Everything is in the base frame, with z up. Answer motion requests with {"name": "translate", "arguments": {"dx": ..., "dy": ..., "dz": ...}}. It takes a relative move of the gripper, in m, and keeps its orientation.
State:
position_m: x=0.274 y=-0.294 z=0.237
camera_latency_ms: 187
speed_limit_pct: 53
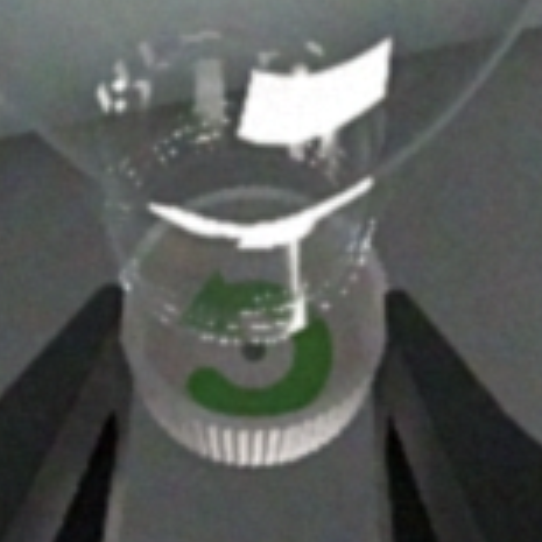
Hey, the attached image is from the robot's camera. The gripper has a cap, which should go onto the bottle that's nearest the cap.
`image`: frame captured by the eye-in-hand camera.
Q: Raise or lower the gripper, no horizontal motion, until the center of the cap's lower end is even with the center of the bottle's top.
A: {"name": "translate", "arguments": {"dx": 0.000, "dy": 0.000, "dz": -0.005}}
